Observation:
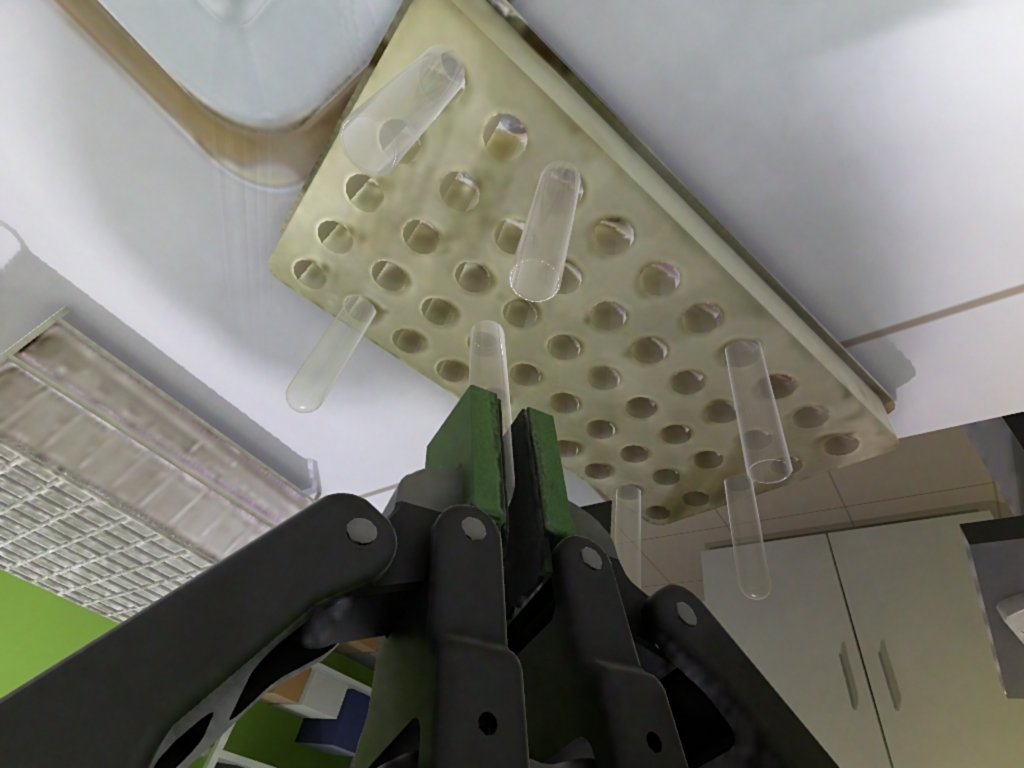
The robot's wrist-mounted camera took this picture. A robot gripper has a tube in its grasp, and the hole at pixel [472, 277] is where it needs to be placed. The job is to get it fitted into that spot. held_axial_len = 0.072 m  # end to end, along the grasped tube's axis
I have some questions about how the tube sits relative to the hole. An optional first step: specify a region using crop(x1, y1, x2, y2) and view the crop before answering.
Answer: crop(380, 190, 630, 440)
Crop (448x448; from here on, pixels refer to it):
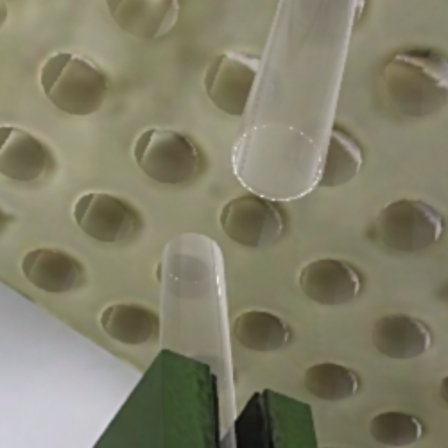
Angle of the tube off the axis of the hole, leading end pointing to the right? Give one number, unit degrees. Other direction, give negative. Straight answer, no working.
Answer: -10
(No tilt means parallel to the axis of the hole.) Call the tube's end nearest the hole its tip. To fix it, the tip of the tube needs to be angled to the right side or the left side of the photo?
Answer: It needs to be angled to the right side.
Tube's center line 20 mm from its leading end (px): (193, 321)
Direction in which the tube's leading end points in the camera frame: [-0.06, -0.60, 0.80]
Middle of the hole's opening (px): (165, 156)
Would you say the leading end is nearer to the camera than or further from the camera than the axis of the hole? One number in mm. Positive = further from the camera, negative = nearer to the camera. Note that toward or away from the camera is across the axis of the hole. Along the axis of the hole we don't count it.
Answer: 8
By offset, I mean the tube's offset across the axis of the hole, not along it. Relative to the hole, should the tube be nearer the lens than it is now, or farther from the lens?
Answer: Nearer
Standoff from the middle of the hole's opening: 16 mm
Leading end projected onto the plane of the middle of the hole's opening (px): (208, 208)
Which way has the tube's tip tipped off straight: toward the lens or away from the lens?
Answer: Away from the lens, by 12°.
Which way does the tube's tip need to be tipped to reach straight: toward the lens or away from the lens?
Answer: Toward the lens, by 12°.
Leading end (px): (191, 258)
